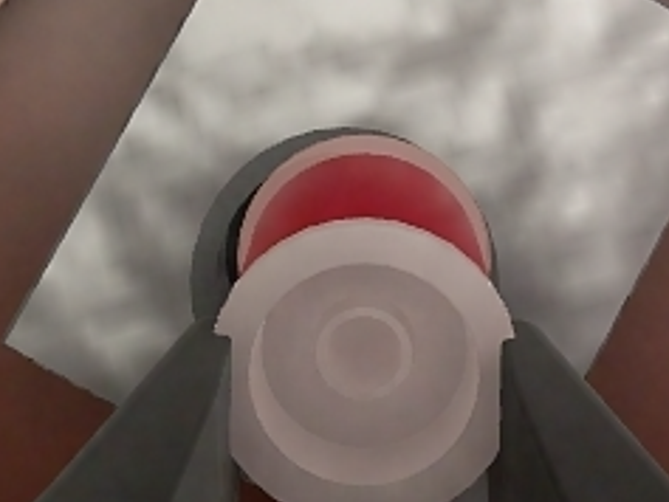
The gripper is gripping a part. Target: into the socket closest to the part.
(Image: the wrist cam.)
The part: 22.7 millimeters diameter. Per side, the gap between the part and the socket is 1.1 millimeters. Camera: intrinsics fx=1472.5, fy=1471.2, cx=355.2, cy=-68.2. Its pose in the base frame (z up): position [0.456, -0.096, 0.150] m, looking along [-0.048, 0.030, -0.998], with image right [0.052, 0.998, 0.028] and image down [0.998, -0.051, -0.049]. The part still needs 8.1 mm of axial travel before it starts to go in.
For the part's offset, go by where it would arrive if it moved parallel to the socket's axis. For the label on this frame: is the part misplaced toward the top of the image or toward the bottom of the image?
Top

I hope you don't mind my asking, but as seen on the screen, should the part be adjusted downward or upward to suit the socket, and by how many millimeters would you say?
Downward, 4 mm

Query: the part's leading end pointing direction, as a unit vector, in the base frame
[-0.14, 0.04, -0.99]

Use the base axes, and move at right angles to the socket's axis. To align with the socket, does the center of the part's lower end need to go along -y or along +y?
-y

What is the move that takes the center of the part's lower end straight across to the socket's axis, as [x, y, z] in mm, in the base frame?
[3.8, -1.8, 0.0]

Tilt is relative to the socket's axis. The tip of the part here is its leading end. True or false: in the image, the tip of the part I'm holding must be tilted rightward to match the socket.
False

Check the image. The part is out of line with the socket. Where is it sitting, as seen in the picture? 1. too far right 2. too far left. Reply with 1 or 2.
1

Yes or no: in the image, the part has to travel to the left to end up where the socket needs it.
Yes

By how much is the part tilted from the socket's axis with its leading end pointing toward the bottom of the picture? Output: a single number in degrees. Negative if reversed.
-8

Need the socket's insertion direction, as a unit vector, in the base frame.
[0.00, 0.00, -1.00]

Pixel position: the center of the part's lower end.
(364, 255)

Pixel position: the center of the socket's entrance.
(344, 282)

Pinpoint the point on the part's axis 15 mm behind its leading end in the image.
(364, 314)

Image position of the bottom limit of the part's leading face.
(364, 376)

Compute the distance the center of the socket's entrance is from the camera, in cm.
14.5 cm

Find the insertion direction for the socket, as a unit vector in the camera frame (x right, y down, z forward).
[-0.03, 0.05, 1.00]

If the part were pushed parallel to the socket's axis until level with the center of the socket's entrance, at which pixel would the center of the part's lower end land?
(361, 241)

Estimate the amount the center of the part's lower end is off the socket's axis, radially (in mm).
4 mm
